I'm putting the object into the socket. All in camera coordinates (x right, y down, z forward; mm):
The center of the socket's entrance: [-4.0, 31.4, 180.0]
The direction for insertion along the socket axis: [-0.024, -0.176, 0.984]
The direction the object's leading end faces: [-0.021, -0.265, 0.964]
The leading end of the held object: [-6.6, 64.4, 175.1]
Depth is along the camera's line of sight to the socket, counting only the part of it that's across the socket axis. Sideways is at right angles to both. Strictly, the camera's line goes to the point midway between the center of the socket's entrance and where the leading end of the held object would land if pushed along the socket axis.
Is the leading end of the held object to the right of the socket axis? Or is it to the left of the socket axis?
left
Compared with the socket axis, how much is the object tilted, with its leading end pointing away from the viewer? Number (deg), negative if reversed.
-5
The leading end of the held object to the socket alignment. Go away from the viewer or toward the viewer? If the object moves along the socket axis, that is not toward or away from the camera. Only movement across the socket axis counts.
toward
